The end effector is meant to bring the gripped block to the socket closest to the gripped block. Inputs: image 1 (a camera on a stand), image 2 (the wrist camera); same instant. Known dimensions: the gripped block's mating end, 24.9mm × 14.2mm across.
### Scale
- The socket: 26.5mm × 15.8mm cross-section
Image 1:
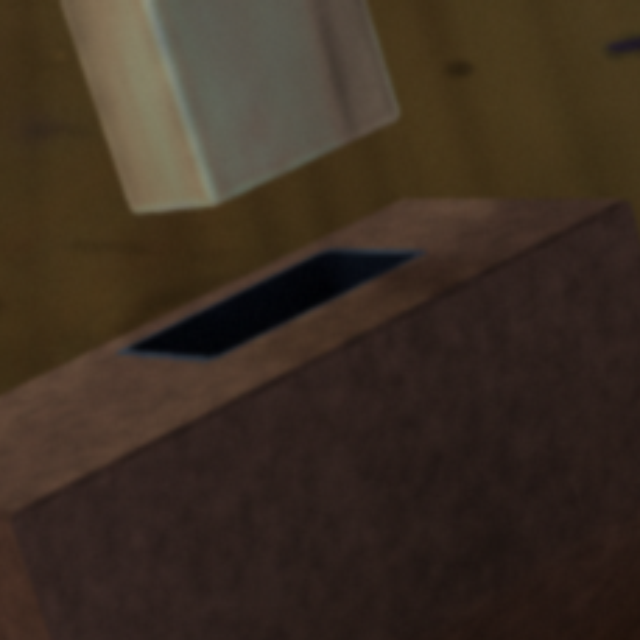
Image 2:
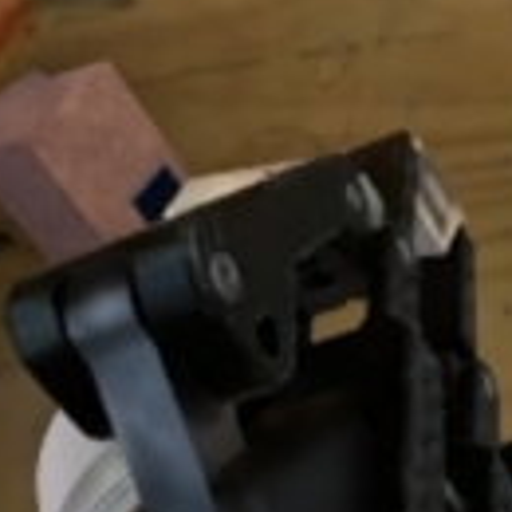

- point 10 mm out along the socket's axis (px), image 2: (198, 215)
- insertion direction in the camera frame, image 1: [0.30, 0.90, 0.31]
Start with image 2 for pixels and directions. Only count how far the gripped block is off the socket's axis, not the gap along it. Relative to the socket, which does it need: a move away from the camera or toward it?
away
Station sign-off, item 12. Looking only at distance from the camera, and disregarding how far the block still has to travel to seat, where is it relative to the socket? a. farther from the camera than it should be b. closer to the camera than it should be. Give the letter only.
b
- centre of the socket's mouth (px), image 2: (175, 218)
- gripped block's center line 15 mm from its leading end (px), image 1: (219, 19)
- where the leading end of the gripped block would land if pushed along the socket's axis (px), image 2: (167, 232)
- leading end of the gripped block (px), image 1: (267, 167)
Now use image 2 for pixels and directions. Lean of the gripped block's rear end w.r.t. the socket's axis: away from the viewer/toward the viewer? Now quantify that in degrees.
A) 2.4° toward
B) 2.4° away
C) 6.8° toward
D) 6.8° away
B
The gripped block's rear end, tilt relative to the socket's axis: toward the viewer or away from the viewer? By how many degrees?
away, 2.4°
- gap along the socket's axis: 13.9 mm
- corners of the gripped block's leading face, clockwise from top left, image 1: (129, 216), (315, 130), (405, 118), (214, 208)
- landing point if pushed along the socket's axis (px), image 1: (307, 300)
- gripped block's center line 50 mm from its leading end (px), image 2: (346, 210)
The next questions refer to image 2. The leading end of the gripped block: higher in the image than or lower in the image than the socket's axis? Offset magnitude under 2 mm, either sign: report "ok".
lower
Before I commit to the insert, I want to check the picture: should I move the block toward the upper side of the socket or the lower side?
Move it toward the upper side in the picture.
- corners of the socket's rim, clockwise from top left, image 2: (165, 165), (214, 232), (185, 271), (132, 202)
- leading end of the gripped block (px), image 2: (200, 229)
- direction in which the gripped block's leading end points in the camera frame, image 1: [0.32, 0.91, 0.27]
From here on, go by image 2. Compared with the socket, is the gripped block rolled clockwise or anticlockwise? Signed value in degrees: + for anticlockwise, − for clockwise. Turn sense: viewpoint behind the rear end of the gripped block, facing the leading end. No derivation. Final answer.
2.6
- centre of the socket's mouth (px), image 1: (271, 302)
